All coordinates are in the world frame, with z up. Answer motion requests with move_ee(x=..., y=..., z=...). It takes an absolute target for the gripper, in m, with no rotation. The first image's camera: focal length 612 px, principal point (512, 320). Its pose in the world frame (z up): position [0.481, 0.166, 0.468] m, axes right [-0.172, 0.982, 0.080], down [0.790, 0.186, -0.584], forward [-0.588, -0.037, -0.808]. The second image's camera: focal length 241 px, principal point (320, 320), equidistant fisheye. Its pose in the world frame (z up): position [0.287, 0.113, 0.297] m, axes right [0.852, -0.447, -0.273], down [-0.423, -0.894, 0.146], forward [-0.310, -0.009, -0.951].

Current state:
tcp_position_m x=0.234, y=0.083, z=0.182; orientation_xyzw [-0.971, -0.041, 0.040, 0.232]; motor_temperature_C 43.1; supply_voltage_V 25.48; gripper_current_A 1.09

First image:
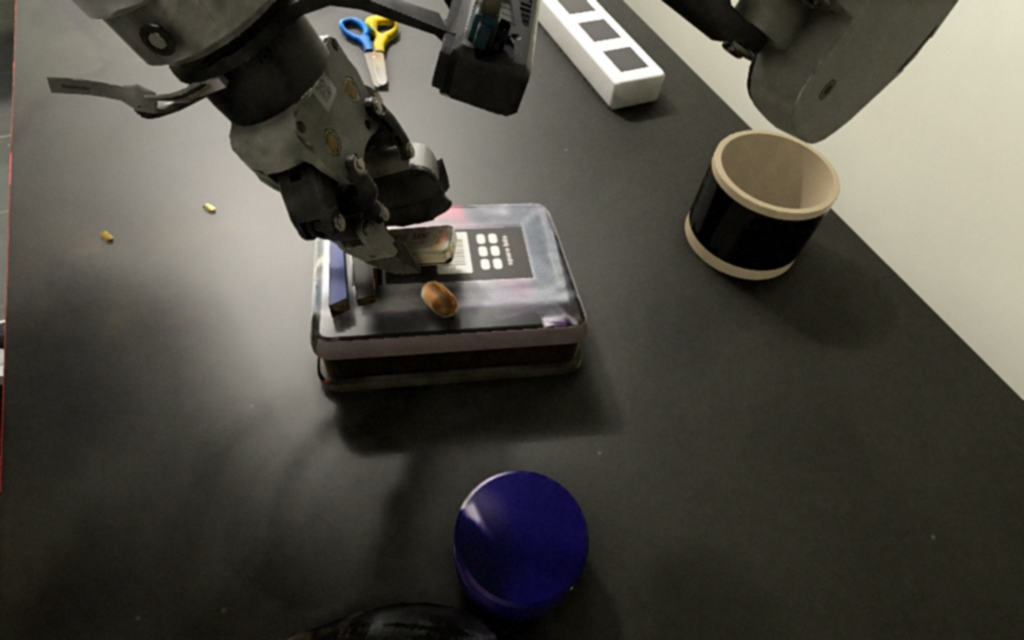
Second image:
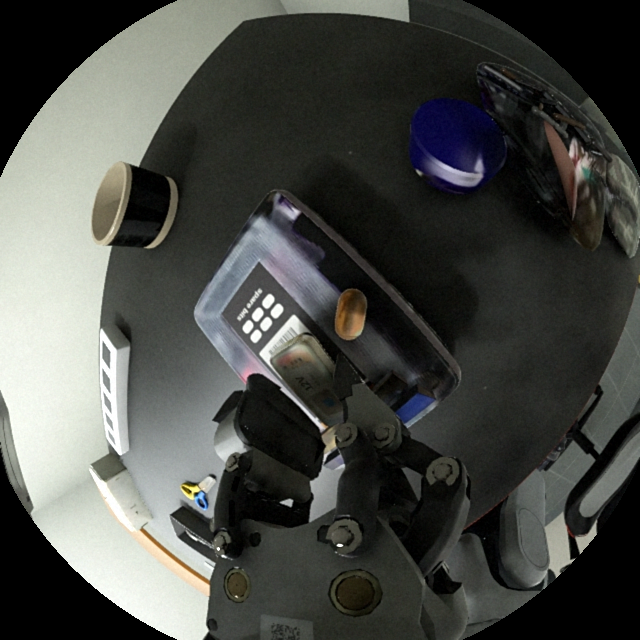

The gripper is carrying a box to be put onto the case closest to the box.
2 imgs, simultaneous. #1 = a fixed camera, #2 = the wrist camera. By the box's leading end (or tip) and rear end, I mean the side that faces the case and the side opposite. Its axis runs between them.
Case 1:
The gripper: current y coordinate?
0.083 m
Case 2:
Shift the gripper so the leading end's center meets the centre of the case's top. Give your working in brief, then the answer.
Now at x=0.234, y=0.083, z=0.182
Move by x=-0.004, y=0.020, z=-0.009
x: 0.234 - 0.004 = 0.230
y: 0.083 + 0.020 = 0.103
z: 0.182 - 0.009 = 0.173
Final answer: move_ee(x=0.230, y=0.103, z=0.173)
